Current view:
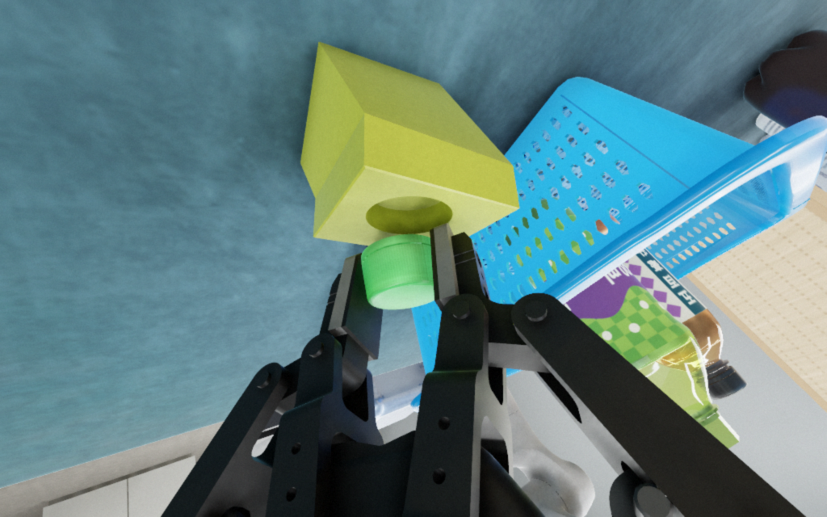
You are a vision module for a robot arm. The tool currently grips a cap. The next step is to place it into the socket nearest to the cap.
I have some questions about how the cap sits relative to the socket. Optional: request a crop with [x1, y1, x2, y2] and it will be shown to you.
[300, 130, 500, 330]
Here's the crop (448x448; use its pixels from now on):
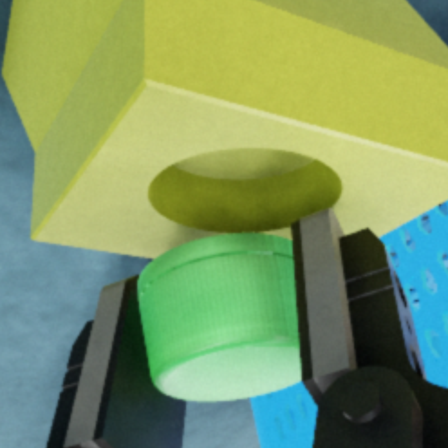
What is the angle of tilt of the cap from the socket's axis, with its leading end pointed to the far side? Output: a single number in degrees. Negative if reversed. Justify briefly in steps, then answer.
If it were straight, the cap would be seen about 71° from end-on
It's seen about 64° from end-on
Its back end leans 71 - 64 = 7° to the near side, so its leading end points to the far side
=> 7
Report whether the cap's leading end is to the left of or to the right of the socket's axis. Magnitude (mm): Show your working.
Leading end at (225, 276), socket at (245, 195)
Gap along the axis ≈ 10.4 mm
Pushed straight in, it lands at (223, 221)
Its miss has a component of 22.6 px left
Scale that way ≈ 5.79 px/mm
Offset = 22.6 / 5.79 = 3.9 mm
=> 3.9 mm left
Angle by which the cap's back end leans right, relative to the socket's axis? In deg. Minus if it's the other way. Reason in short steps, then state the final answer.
Leading end at (225, 276)
10 mm back along its center line: (233, 328)
If it were straight, that would be at (226, 331)
The difference has a component of 6.9 px right
At about 5.89 px/mm, that's 6.9 / 5.89 = 1.2 mm
Its back end leans asin(1.2 / 10) = 7° that way, so its leading end points left
=> 7
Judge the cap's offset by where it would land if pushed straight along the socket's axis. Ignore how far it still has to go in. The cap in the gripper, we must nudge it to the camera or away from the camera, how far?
To the camera, 10.4 mm.
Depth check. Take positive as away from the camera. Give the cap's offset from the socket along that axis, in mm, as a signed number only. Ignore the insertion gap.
+10.4
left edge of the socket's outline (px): (148, 198)
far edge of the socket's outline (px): (245, 233)
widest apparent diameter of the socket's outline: 194 px
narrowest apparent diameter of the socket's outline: 85 px
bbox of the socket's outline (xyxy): [148, 148, 342, 232]
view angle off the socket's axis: 65 deg
